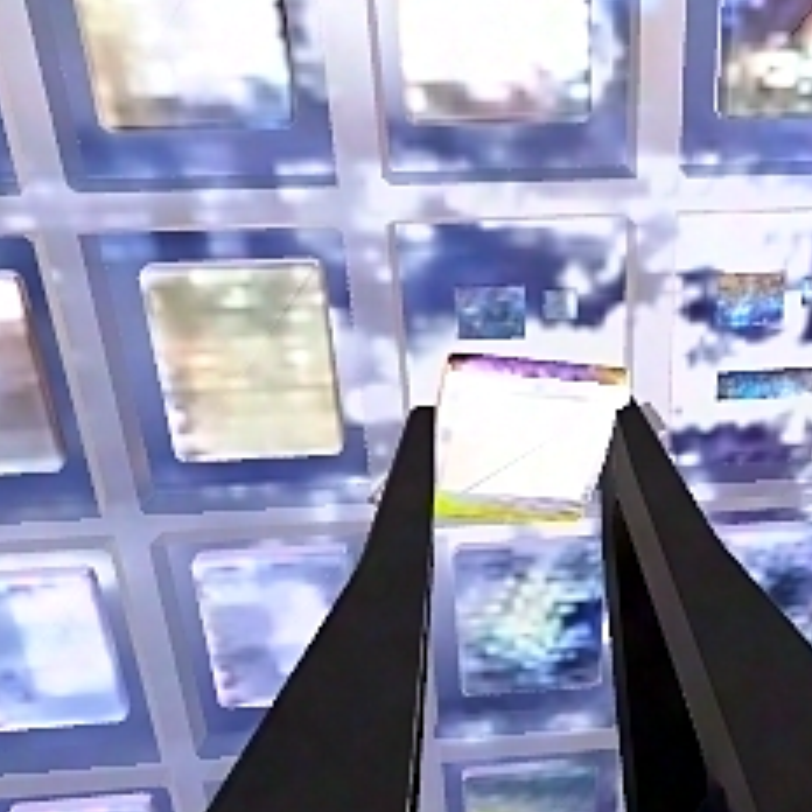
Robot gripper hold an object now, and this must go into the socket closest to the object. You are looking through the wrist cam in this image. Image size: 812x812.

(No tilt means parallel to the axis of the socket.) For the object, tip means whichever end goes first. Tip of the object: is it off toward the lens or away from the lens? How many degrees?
Toward the lens, 22°

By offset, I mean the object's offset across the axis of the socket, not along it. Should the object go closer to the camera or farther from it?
Closer

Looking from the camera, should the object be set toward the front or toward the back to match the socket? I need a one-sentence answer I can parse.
It should be set toward the front.

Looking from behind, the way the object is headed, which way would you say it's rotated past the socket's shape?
Clockwise.

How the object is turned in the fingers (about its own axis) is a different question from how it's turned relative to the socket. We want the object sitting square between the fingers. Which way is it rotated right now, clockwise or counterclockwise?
Right now it's rotated clockwise, by 7°.

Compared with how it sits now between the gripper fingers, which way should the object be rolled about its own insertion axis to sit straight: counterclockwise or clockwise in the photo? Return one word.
counterclockwise

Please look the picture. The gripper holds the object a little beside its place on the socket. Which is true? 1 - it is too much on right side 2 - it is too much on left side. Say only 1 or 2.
2
